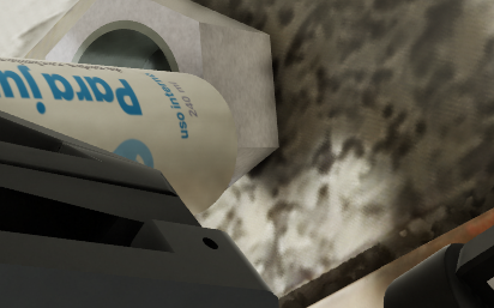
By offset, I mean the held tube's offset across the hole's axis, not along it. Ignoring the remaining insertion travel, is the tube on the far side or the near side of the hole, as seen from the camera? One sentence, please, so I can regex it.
It is on the near side.
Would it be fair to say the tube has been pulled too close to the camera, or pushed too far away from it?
pulled
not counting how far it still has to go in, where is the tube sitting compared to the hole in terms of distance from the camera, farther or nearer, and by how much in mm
nearer, 31 mm
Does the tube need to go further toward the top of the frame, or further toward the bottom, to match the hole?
Further toward the top
